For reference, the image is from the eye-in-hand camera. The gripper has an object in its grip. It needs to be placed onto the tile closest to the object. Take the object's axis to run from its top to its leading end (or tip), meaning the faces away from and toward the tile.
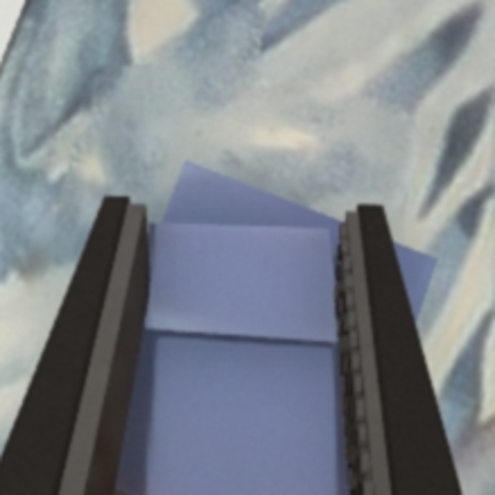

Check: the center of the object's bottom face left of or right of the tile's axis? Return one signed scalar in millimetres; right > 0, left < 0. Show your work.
Leading end at (243, 282), tile at (258, 354)
Gap along the axis ≈ 9.9 mm
Pushed straight on, it lands at (244, 290)
Its miss has a component of 12.6 px left
Scale that way ≈ 5.11 px/mm
Offset = 12.6 / 5.11 = 2.5 mm
=> -2.5
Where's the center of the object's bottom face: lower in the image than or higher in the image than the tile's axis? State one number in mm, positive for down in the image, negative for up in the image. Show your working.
Leading end at (243, 282), tile at (258, 354)
Gap along the axis ≈ 9.9 mm
Pushed straight on, it lands at (244, 290)
Its miss has a component of 64.7 px up in the image
Scale that way ≈ 5.26 px/mm
Offset = 64.7 / 5.26 = 12.3 mm
=> -12.3
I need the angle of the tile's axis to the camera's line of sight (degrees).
4
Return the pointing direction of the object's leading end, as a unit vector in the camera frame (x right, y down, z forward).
[0.04, 0.33, 0.94]
